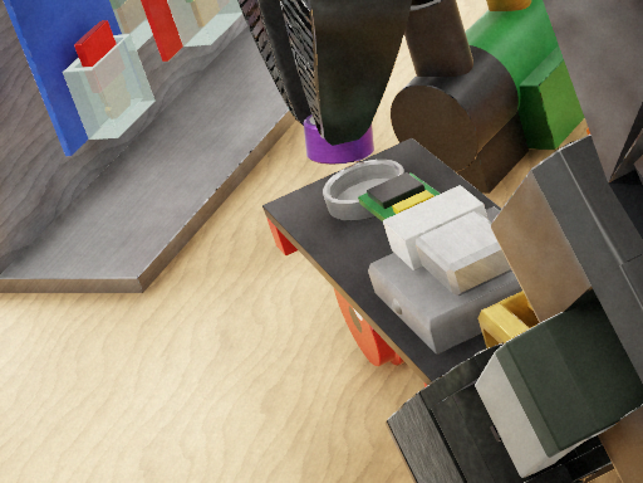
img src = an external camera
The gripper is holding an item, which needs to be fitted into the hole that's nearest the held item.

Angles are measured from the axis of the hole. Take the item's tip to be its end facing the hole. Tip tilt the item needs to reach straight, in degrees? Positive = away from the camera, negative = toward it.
+6°
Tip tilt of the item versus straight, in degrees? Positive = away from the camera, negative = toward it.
-6°
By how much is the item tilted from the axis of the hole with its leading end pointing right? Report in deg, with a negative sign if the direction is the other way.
-12
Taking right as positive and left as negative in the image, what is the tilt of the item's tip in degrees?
-12°
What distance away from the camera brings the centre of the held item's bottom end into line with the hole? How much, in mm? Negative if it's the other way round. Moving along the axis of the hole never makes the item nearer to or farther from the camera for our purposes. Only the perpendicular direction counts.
+11.1
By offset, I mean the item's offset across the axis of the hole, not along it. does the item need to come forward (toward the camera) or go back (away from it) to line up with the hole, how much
back, 11.1 mm
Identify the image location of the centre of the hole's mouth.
(363, 180)
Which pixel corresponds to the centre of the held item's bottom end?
(340, 153)
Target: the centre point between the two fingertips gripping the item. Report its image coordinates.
(332, 132)
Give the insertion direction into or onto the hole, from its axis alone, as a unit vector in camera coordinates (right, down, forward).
[0.29, 0.84, 0.45]
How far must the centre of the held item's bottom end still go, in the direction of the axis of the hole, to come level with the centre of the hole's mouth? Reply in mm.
14.8 mm
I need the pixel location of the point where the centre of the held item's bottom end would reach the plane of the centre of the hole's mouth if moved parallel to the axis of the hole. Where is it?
(356, 201)
